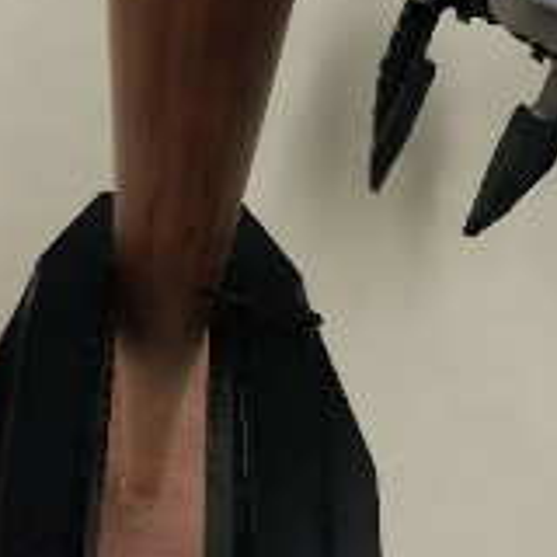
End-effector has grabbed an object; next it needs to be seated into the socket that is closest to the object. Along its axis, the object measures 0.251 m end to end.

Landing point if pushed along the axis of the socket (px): (137, 492)
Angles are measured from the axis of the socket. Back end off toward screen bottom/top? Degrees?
Toward screen bottom, 3°
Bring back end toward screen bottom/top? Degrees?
Toward screen top, 3°
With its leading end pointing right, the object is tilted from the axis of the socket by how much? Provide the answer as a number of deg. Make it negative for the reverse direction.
6
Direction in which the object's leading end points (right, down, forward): [0.01, 0.26, 0.96]
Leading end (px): (144, 480)
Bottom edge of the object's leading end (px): (144, 499)
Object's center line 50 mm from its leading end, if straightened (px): (168, 439)
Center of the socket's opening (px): (137, 492)
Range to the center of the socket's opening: 25.3 cm
